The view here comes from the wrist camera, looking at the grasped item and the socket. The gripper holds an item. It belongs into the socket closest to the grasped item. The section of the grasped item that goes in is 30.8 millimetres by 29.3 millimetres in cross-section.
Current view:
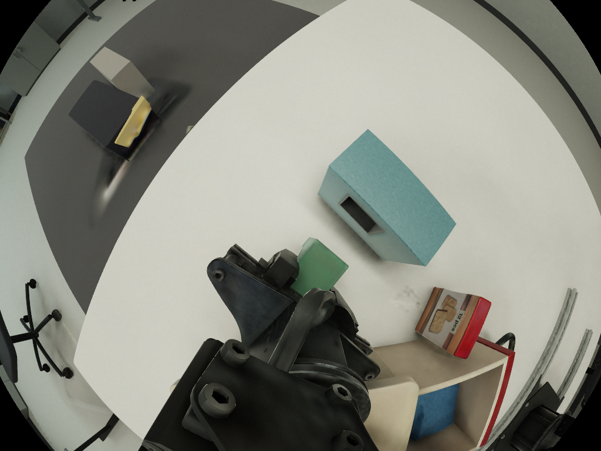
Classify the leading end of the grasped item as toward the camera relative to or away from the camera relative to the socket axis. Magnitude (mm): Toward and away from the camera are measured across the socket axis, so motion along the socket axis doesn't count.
Hard to tell from this view: probably between 6.0 mm toward and 6.0 mm away. I'd look again from closer, or from another side.

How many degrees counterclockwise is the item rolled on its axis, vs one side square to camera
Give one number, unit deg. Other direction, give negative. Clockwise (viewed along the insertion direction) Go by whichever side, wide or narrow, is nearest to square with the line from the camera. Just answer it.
-14

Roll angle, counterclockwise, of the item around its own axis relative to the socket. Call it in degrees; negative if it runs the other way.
-7
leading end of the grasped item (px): (328, 250)
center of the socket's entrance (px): (359, 216)
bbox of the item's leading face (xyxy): [309, 236, 350, 266]
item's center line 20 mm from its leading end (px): (310, 272)
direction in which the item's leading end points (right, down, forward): [0.64, -0.77, 0.08]
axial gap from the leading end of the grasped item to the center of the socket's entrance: 34.8 mm
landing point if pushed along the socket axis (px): (361, 215)
